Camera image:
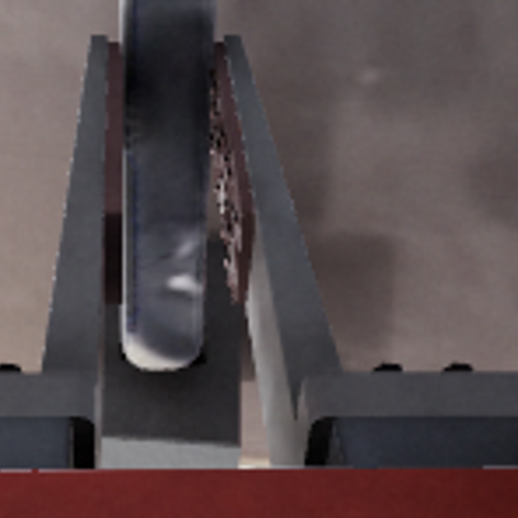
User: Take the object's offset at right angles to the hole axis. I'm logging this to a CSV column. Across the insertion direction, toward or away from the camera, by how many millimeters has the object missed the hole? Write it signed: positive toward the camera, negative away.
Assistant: 8.4
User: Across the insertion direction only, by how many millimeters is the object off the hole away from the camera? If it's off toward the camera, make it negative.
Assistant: -8.4 mm
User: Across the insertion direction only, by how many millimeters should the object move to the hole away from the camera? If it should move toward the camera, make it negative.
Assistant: +8.4 mm
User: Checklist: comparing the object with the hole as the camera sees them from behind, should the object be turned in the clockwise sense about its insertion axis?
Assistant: Yes
